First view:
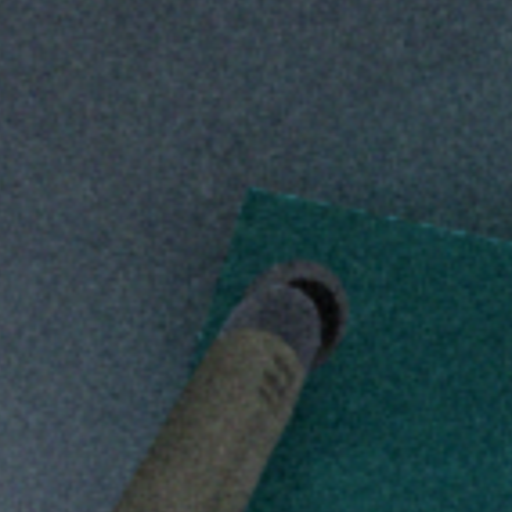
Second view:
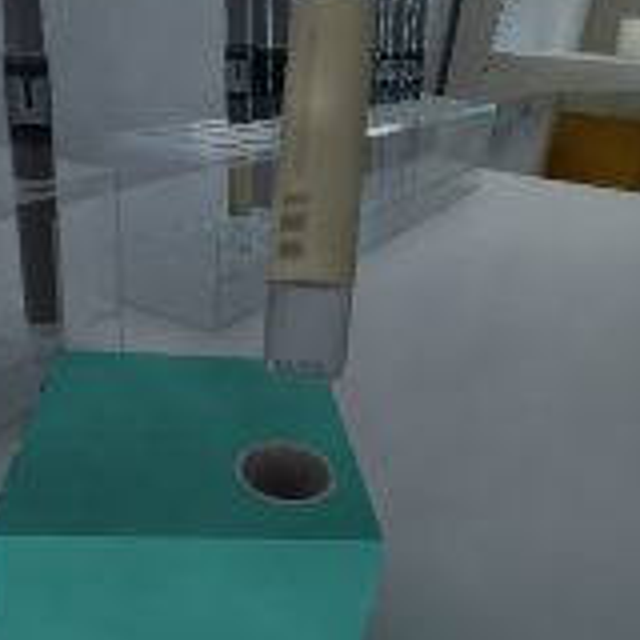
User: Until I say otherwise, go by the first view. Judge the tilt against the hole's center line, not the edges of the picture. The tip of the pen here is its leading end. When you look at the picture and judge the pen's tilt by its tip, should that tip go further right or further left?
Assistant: The tip should go further left.
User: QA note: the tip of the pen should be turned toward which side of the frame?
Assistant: Left
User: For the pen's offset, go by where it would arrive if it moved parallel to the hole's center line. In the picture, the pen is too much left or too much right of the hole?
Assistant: Too much left
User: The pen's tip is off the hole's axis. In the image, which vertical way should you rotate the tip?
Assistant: Down
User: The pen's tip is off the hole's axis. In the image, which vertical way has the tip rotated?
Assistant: Up
